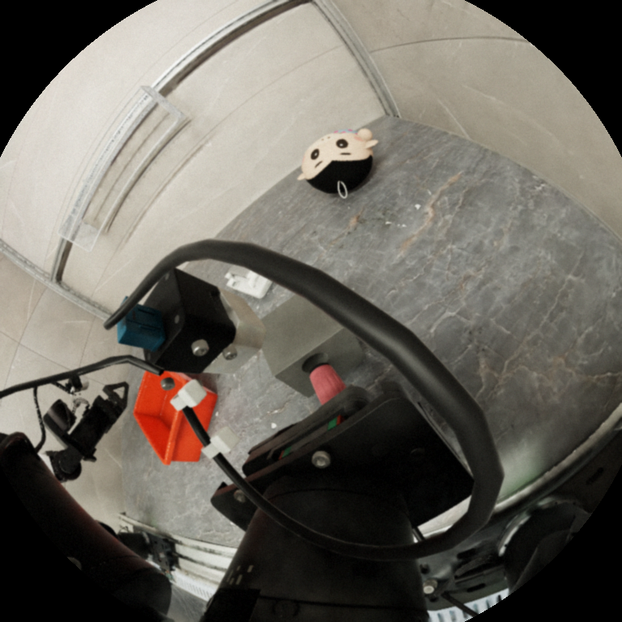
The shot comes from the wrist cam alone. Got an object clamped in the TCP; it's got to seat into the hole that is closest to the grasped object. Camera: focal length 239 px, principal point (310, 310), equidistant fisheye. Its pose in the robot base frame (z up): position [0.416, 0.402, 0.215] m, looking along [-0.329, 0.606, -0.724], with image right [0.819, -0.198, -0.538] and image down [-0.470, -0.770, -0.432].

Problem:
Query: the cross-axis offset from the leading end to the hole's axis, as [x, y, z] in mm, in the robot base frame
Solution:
[0.1, 0.0, 0.4]
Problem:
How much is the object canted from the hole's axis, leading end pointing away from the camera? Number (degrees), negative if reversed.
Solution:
0
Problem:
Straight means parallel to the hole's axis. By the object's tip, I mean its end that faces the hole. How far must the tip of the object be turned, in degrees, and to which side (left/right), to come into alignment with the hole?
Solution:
2 degrees, left
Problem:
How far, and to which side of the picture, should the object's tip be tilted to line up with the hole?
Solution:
2° to the left
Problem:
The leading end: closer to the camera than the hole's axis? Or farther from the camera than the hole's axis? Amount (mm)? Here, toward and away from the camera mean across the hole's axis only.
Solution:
farther, 0.4 mm
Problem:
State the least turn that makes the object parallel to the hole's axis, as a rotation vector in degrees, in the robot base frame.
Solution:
[0, 0, 1]
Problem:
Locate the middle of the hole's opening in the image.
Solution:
(315, 362)
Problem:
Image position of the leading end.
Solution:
(318, 368)
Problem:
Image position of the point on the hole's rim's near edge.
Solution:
(311, 355)
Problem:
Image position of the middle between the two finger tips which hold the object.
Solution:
(344, 408)
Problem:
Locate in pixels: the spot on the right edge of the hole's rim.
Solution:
(327, 355)
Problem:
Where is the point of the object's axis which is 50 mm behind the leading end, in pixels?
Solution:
(348, 420)
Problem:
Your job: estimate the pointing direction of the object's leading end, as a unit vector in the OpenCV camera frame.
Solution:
[-0.40, -0.62, 0.68]
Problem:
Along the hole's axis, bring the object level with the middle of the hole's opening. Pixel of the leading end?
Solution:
(315, 363)
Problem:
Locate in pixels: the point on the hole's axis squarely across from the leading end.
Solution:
(318, 368)
